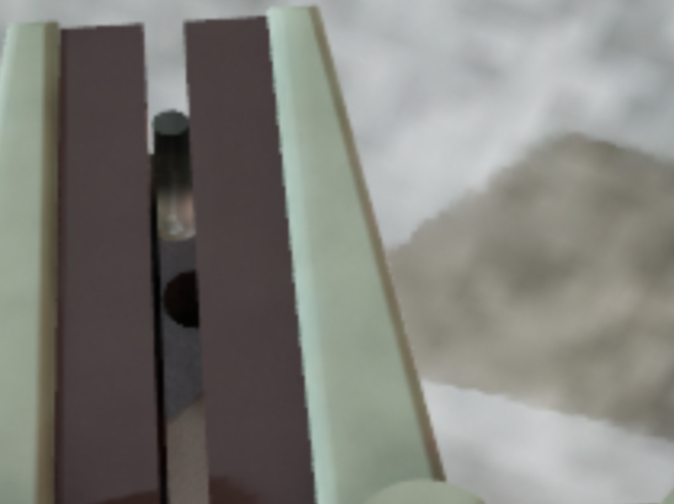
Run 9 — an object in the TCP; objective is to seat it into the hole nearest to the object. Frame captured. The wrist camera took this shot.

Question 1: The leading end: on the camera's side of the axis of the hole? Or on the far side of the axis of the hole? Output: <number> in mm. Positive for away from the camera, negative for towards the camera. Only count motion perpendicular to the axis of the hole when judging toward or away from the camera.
2.3
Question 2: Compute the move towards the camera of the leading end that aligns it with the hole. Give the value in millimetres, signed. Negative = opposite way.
2.3
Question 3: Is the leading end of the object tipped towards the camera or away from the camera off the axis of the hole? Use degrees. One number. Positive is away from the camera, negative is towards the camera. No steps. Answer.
-12
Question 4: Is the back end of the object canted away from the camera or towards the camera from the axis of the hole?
Away
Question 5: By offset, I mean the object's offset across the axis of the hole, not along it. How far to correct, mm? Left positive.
-1.8 mm
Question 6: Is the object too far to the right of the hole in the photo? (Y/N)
N
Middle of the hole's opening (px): x=196, y=299
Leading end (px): x=176, y=224
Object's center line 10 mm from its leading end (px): x=172, y=150
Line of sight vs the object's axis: 45°
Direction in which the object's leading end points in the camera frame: [0.08, 0.74, 0.67]
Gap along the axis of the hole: 10.8 mm
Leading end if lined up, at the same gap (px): x=194, y=243
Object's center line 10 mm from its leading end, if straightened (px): x=173, y=166
